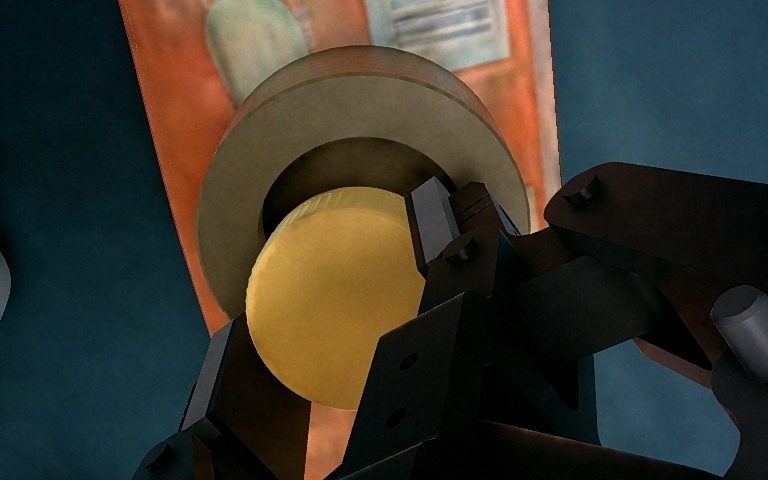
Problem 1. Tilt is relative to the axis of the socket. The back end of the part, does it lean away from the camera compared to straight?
No

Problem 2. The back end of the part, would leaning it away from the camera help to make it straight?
Yes

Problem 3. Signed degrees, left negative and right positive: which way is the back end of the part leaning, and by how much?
-4°

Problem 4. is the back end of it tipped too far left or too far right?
left

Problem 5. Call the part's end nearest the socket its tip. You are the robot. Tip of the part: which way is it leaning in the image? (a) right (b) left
a

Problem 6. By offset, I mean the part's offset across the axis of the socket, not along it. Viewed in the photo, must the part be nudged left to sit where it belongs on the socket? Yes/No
No

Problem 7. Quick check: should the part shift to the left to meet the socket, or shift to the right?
It should shift to the right.

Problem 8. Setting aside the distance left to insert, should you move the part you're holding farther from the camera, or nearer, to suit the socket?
Nearer

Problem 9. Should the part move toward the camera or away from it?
toward

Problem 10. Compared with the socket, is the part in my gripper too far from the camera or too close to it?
It's too far from the camera.
